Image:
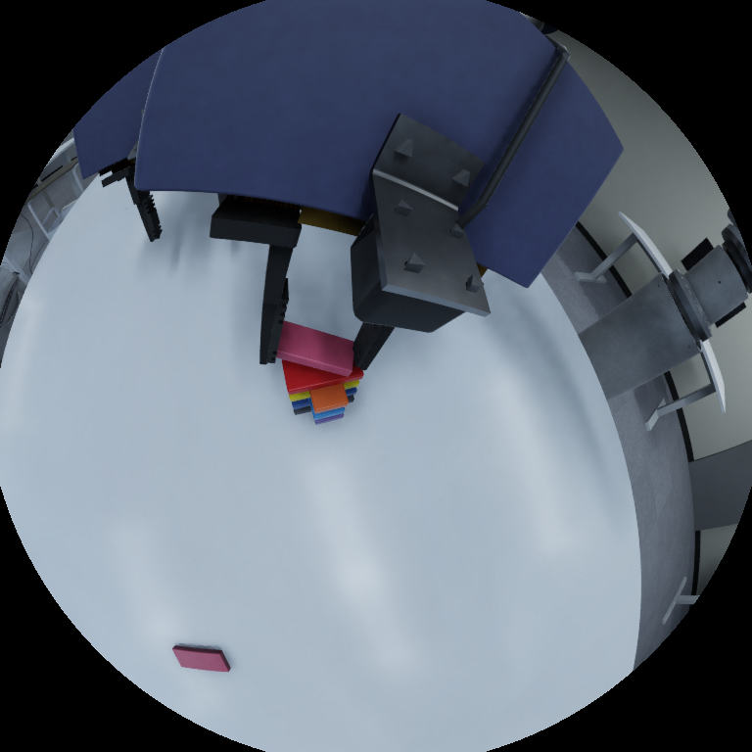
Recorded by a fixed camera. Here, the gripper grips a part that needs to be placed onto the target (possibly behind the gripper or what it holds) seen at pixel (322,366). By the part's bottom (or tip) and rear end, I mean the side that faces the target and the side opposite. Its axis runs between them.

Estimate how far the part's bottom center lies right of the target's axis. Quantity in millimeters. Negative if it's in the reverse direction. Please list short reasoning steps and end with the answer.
Bottom at [312, 351], target at [322, 366]
Gap along the axis ≈ 7.6 mm
Pushed straight on, it lands at [312, 357]
Its miss has a component of 10.4 px left
Scale that way ≈ 1.8 px/mm
Offset = 10.4 / 1.8 = 5.8 mm
Answer: -5.8

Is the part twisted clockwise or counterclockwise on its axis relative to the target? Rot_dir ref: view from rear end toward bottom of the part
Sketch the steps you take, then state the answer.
Across its bottom, its midline runs from [273, 340] to [349, 361]
Matched to the target, that would run from [272, 354] to [348, 349]
So it's rolled about 22° clockwise
Answer: Clockwise

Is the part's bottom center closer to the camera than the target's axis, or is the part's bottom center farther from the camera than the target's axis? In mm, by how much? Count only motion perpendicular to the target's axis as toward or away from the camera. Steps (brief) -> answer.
Bottom at [312, 351], target at [322, 366]
Gap along the axis ≈ 7.6 mm
Pushed straight on, it lands at [312, 357]
Its miss has a component of 9.0 px farther from the camera
Scale that way ≈ 1.65 px/mm
Offset = 9.0 / 1.65 = 5.5 mm
Answer: Farther, 5.5 mm

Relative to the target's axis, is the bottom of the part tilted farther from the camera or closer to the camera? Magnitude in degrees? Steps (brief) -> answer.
Bottom at [312, 351]
10 mm back along its center line: [317, 341]
If it were straight, that would be at [312, 342]
The difference has a component of 1.4 px farther from the camera
At about 1.75 px/mm, that's 1.4 / 1.75 = 0.8 mm
Its rear end leans asin(0.8 / 10) = 5° that way, so its bottom points closer to the camera
Answer: Closer, 5°

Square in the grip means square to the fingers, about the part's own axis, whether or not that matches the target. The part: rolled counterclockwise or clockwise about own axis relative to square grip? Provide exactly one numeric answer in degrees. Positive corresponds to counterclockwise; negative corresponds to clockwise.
-13

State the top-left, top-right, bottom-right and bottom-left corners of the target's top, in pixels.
[280, 358], [355, 343], [365, 375], [287, 392]

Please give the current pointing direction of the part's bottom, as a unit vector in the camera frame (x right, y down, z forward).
[-0.43, 0.43, 0.79]

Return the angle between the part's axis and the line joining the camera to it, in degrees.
34°
